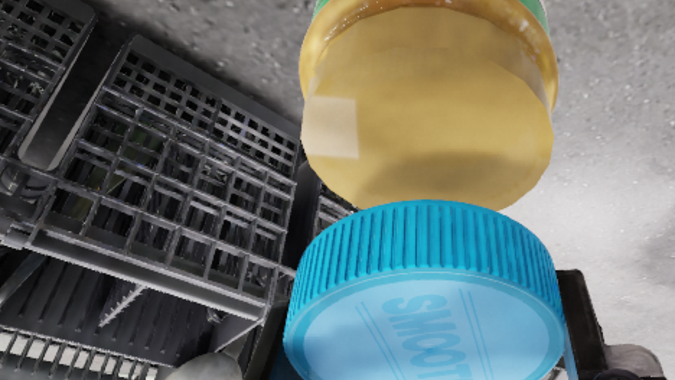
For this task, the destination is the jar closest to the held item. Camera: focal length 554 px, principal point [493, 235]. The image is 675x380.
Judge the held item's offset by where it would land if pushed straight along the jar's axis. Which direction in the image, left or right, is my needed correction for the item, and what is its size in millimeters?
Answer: Left, 1.0 mm
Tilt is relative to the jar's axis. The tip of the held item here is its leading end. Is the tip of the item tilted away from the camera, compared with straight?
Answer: Yes
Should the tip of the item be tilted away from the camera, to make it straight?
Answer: No
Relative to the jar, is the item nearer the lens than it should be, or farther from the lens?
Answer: Farther
